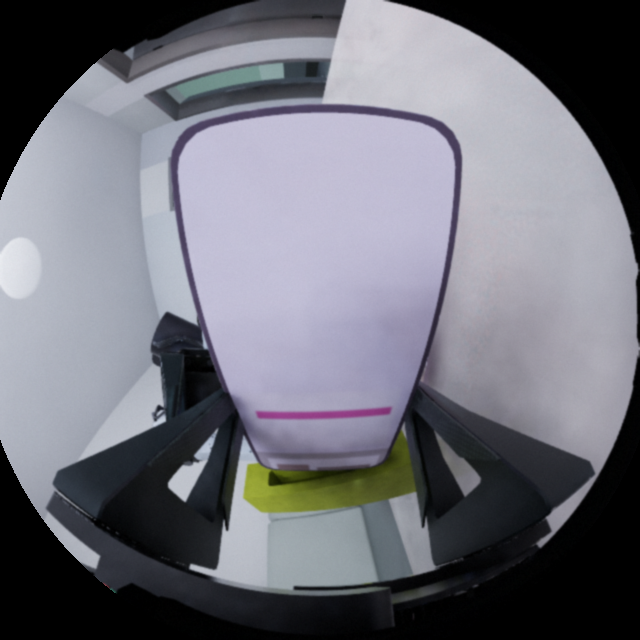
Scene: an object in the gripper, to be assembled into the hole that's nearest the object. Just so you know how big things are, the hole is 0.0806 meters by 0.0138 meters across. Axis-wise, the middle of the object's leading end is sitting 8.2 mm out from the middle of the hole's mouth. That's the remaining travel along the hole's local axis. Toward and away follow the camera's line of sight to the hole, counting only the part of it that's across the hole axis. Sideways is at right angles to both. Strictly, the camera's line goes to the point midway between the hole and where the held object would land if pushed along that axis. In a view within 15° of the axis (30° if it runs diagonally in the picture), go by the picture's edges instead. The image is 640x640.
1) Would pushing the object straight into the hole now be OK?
No. Swing the object's back end 10 degrees left and 13 degrees farther from the camera, pivoting on its leading end. Roll it 6 degrees counterclockwise, as seen from its back end. Move the object 2 mm farther from the camera. Then push it straight in.
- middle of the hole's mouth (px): [325, 468]
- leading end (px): [322, 464]
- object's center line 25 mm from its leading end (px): [322, 447]
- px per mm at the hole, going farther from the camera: 1.2
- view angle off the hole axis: 33 degrees
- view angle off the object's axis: 24 degrees
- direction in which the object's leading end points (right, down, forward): [0.02, 0.86, 0.52]
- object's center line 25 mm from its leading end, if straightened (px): [310, 443]
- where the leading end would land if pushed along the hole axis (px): [325, 470]
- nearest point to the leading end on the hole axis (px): [322, 462]
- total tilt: 16 degrees
